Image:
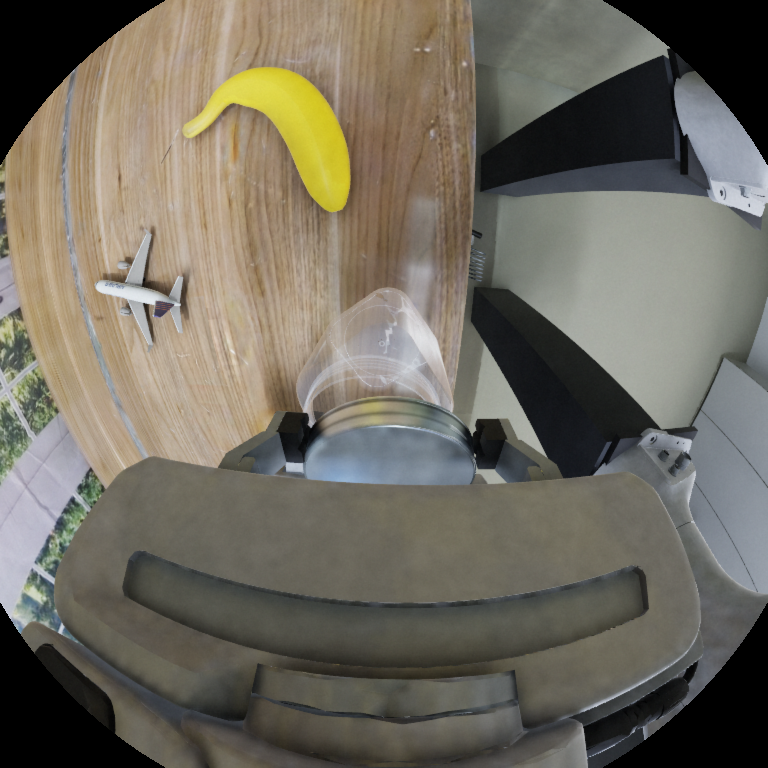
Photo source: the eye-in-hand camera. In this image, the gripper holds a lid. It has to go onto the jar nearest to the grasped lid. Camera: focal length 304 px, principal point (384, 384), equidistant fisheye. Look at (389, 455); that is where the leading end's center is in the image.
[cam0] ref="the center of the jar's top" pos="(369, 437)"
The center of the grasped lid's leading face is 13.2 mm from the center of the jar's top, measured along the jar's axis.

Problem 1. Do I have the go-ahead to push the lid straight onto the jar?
No. Swing the lid's rear end 10° to the near side, pivoting on its leading end. Move the lid 11.1 mm left. Then push it straight on.
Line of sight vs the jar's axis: 41°
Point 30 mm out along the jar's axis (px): (364, 479)
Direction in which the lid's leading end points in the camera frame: [0.03, -0.66, 0.75]
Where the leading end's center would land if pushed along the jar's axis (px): (390, 438)
